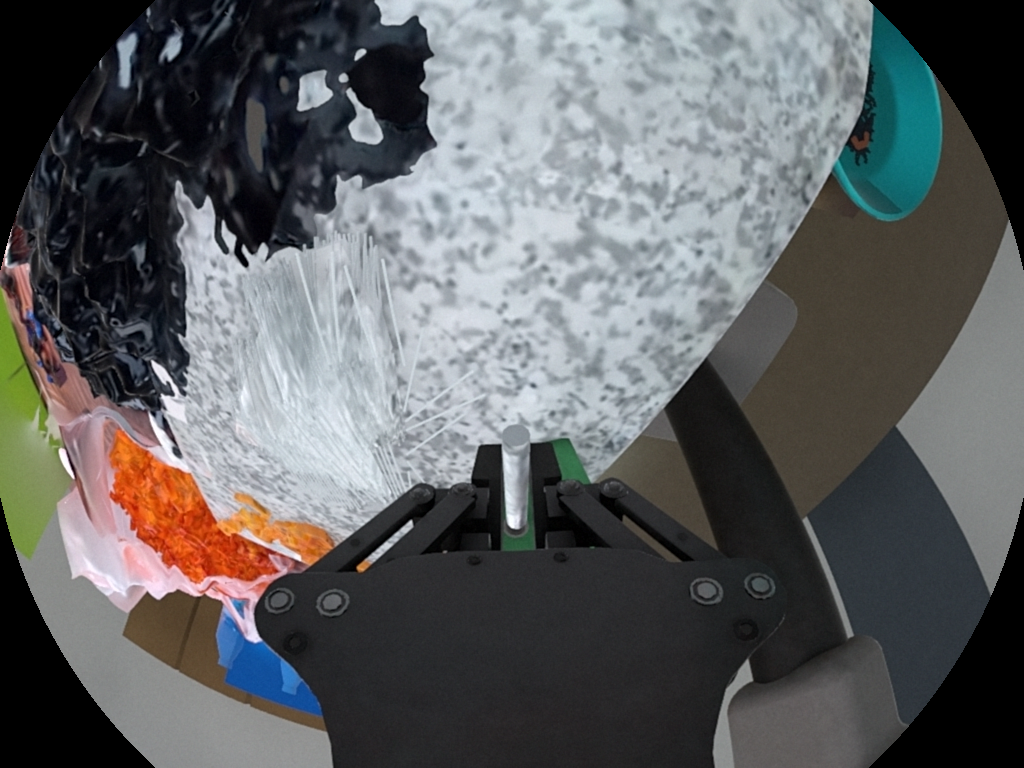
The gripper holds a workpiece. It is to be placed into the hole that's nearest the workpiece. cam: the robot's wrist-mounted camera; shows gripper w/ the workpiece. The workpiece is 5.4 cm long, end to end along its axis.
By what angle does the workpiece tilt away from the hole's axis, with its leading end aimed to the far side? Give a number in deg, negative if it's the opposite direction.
4.5

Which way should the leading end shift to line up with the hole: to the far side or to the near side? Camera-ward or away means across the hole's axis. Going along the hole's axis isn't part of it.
Far side

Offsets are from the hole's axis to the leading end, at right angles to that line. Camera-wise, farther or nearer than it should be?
Nearer

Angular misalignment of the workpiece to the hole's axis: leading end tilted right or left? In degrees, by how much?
0.0 deg

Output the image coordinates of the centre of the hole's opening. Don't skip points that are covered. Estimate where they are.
(515, 526)

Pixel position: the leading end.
(516, 519)

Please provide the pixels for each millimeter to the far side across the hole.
2.0

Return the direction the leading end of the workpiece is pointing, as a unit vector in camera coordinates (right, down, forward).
[0.01, 0.73, 0.68]

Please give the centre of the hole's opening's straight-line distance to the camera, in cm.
15.6 cm

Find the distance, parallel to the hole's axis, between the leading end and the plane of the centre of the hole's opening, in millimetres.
9 mm

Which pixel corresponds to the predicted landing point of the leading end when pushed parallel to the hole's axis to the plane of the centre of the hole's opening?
(516, 530)

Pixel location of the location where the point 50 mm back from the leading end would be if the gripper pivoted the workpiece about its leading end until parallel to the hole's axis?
(515, 434)

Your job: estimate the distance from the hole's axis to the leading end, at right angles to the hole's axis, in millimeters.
2 mm
